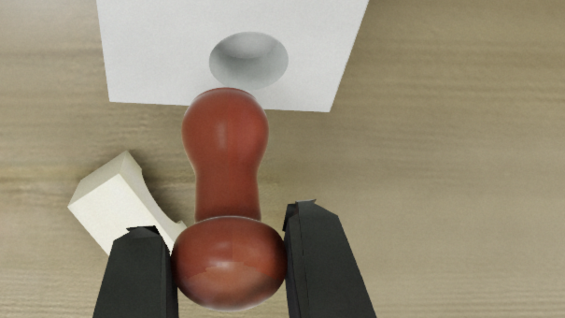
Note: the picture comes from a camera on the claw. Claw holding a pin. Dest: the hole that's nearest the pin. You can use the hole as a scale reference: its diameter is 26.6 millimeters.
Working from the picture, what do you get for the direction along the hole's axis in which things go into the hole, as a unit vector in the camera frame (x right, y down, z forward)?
[0.00, -0.75, 0.66]

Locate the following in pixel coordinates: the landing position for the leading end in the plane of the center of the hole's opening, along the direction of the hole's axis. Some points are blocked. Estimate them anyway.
(223, 57)

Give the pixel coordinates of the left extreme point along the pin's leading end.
(187, 112)

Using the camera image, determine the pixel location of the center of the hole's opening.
(248, 62)

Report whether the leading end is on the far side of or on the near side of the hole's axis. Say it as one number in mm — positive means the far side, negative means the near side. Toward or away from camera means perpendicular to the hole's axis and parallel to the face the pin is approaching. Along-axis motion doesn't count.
-2.8

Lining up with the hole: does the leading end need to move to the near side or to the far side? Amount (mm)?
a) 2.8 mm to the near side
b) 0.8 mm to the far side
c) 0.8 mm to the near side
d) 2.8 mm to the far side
d

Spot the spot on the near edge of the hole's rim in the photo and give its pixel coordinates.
(248, 31)

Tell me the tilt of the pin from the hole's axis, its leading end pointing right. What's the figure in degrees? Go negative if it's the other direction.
-1

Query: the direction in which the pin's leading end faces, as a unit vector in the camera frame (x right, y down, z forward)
[-0.01, -0.77, 0.64]

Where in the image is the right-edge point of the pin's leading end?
(261, 109)

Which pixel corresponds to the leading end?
(224, 111)

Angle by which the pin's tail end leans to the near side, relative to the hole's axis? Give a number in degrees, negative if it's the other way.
-1

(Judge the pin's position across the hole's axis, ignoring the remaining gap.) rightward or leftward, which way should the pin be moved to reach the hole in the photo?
rightward

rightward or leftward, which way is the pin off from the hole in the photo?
leftward

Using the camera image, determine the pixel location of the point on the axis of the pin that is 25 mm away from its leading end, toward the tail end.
(226, 181)
